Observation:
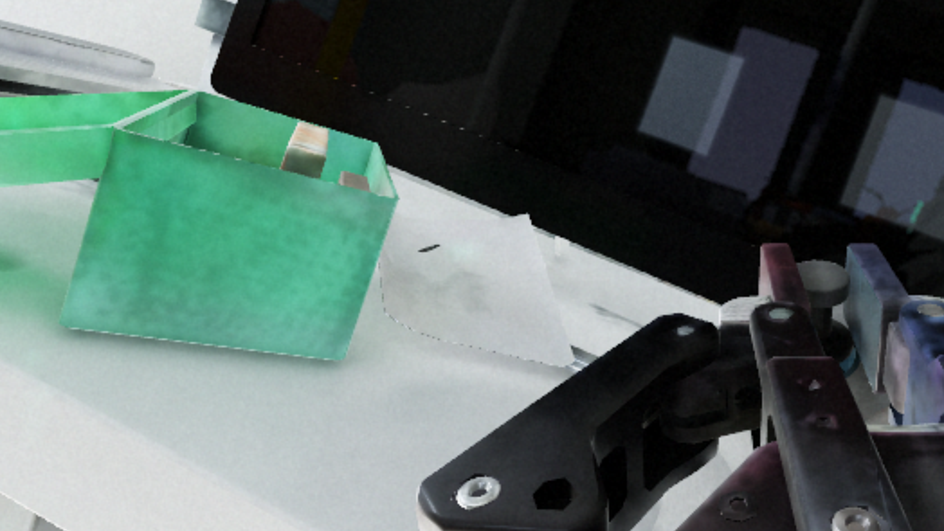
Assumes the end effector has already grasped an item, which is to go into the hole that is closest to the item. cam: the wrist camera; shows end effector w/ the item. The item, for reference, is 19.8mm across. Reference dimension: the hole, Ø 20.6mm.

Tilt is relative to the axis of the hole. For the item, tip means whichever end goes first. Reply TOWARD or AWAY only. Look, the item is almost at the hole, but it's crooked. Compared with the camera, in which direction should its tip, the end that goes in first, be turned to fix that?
AWAY
